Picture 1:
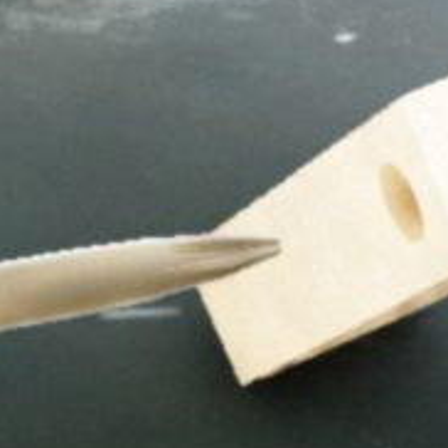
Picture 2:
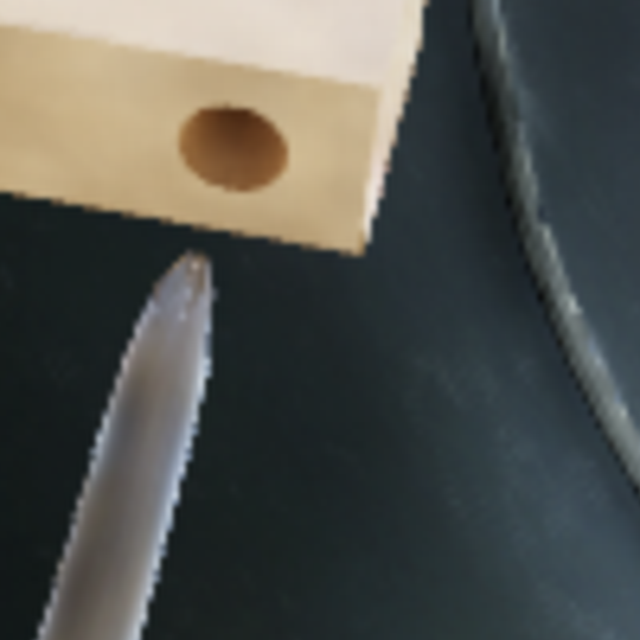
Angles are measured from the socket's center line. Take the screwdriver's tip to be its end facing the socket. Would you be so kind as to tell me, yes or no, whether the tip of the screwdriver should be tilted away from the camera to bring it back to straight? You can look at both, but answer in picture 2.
No
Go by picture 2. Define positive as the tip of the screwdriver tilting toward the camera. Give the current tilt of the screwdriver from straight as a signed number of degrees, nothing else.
-12.1
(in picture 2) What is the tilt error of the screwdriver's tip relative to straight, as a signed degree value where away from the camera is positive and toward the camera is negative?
+12.1°
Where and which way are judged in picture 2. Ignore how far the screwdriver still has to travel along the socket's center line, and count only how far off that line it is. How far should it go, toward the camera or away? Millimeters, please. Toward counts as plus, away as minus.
-1 mm
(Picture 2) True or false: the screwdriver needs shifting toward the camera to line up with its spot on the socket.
False
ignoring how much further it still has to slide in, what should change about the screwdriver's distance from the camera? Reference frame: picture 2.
make it farther
